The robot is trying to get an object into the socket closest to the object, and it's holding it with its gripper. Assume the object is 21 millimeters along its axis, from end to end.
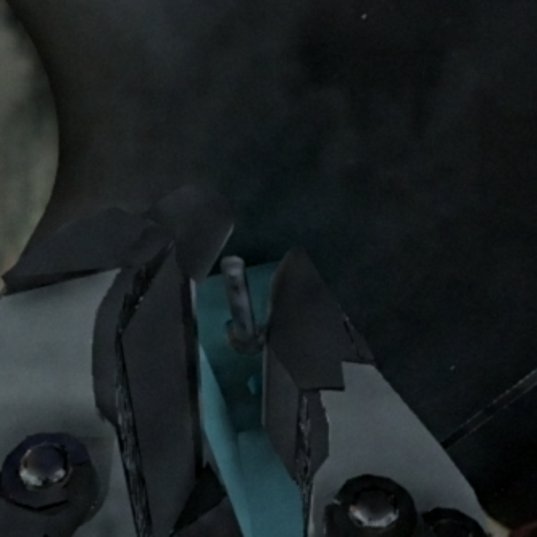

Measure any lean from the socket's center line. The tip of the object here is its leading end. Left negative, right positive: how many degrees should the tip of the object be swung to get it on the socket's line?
-2°

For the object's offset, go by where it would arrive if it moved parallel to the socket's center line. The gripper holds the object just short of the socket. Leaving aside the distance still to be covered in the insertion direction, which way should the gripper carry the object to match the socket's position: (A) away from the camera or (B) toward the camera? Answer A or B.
B

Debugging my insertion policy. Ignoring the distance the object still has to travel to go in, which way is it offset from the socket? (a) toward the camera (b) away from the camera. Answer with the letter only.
b

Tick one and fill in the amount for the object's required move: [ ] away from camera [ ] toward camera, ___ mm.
Toward camera, 5 mm

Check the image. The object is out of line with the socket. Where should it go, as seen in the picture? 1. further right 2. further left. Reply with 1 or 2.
1

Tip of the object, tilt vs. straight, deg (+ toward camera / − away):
-20°

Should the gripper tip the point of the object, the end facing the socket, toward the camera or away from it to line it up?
Toward the camera
